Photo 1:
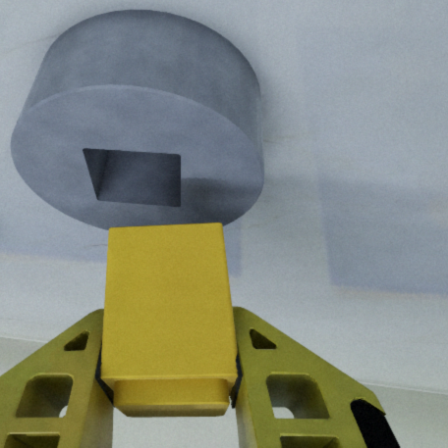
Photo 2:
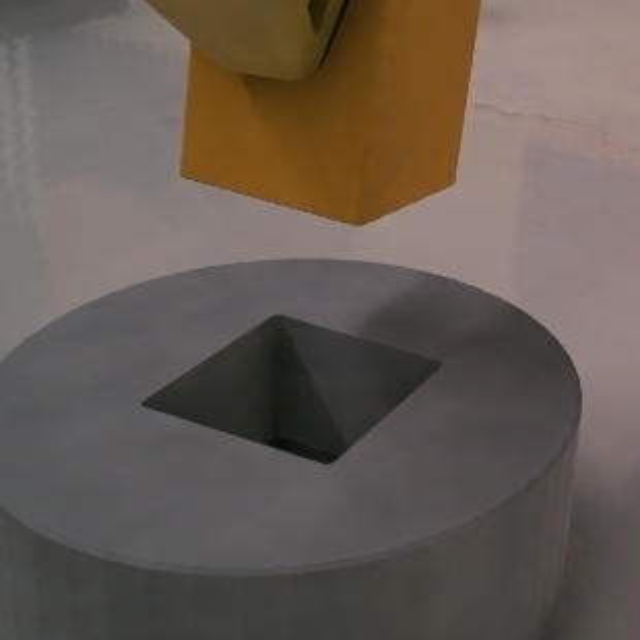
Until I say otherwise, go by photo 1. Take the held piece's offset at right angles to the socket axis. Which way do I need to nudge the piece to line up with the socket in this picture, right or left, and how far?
Left, 14 mm

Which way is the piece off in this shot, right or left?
It's off to the right.

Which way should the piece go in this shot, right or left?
It should go left.

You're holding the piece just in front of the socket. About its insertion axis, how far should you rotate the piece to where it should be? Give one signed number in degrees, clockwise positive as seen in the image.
+1.7°

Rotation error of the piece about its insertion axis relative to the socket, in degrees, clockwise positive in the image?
-1.7

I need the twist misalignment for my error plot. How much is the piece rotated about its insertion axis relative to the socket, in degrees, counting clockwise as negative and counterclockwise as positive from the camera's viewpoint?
1.7°

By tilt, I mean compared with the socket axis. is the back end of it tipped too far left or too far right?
right

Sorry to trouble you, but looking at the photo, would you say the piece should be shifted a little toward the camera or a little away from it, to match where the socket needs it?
away

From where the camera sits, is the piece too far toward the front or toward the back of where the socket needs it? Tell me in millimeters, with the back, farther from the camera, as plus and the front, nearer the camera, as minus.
-8 mm

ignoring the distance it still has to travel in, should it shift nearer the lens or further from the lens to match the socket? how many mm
further from the lens, 8 mm
